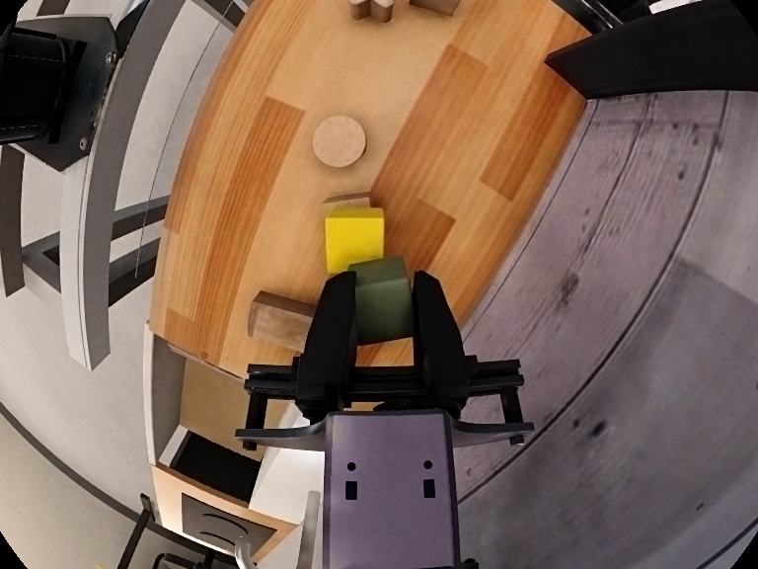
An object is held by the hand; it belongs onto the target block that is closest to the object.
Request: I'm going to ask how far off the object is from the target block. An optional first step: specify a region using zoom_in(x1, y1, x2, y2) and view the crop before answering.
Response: zoom_in(260, 170, 460, 370)
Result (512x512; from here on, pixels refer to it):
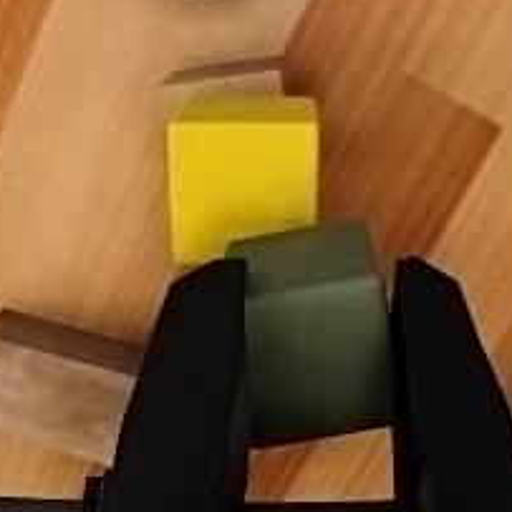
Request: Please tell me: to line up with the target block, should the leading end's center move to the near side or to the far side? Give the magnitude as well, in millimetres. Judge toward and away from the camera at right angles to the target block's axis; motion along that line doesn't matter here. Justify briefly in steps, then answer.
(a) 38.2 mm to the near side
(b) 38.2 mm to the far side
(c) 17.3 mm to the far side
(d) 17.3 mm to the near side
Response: Leading end at (309,295), target block at (243,196)
Gap along the axis ≈ 3.6 mm
Pushed straight on, it lands at (309,288)
Its miss has a component of 86.8 px to the far side
Scale that way ≈ 5.01 px/mm
Offset = 86.8 / 5.01 = 17.3 mm
Answer: d
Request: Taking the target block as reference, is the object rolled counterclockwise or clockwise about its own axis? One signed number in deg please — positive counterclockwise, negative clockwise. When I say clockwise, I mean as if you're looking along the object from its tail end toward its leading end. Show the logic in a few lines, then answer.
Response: Across its leading end, its midline runs from (240,307) to (379,283)
Matched to the target block, that would run from (239,295) to (380,295)
So it's rolled about 11° counterclockwise
Answer: 11
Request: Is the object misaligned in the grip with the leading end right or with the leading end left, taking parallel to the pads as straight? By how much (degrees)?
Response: 0 degrees
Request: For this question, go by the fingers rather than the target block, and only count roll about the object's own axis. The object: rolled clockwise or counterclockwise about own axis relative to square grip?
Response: counterclockwise
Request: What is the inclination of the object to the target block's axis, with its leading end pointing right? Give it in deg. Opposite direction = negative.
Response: 0
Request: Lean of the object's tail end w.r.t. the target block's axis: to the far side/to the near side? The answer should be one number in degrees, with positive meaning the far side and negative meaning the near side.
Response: 2
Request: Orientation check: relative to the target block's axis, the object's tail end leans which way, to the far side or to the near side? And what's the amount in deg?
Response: far side, 2 degrees
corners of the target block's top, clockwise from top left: (165,122), (320,121), (318,268), (172,268)
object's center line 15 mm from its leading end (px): (311,333)
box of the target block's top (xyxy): [165, 121, 320, 268]
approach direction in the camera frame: [-0.01, -0.39, 0.92]
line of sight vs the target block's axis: 17 degrees
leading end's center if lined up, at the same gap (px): (242,202)
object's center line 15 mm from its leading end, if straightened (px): (311,330)
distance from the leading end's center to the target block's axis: 22.0 mm
